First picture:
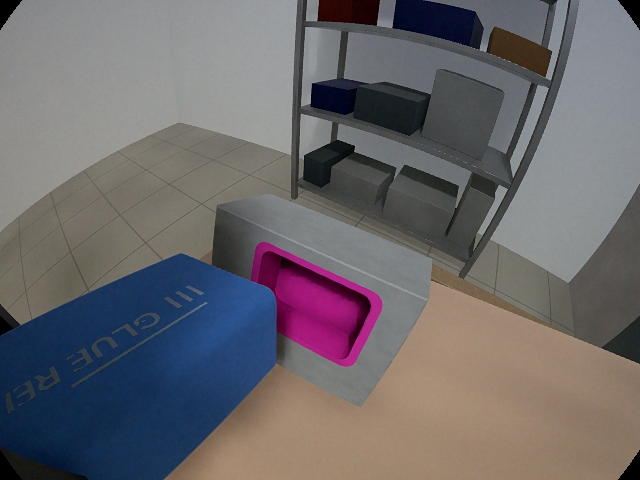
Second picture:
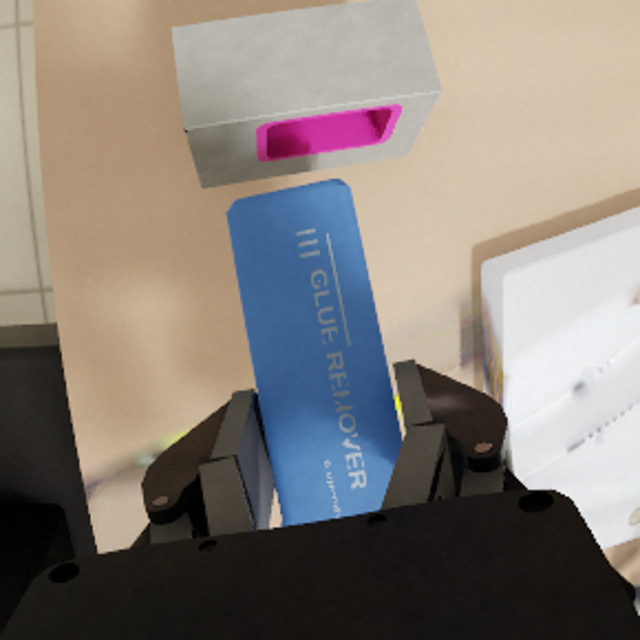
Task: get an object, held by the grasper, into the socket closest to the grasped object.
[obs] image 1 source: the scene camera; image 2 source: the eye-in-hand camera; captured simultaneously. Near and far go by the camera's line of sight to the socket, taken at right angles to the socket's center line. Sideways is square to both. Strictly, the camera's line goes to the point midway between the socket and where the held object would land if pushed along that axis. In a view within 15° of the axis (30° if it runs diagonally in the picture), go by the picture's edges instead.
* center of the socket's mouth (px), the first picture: (304, 308)
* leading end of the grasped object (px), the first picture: (228, 305)
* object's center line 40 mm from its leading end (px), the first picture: (103, 389)
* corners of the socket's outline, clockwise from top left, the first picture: (263, 247), (374, 299), (344, 362), (252, 312)
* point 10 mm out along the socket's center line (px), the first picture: (288, 324)
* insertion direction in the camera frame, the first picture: [0.41, -0.26, 0.87]
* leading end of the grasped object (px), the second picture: (290, 198)
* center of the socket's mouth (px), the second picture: (327, 134)
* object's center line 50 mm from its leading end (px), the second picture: (323, 371)
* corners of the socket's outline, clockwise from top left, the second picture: (266, 125), (394, 107), (380, 142), (266, 159)
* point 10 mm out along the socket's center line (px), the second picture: (333, 164)
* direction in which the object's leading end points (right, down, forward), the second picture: [-0.19, -0.95, 0.24]
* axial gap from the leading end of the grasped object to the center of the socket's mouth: 19.2 mm
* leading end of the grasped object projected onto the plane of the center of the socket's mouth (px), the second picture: (279, 137)
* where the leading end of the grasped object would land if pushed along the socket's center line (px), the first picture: (268, 278)
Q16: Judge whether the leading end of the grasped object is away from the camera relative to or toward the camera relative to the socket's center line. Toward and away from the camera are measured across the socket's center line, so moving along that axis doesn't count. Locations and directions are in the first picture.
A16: away
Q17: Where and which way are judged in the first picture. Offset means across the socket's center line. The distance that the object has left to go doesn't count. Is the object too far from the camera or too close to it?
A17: Too far from the camera, by 4.2 mm.
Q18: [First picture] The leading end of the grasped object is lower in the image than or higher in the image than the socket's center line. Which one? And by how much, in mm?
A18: higher, 14.7 mm
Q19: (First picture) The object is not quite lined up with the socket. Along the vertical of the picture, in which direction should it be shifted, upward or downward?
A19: Downward
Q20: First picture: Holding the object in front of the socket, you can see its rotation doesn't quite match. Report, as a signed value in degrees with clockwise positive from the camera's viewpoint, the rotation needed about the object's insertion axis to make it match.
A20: +10 degrees
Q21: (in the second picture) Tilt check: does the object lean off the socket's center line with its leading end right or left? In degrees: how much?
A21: 0°
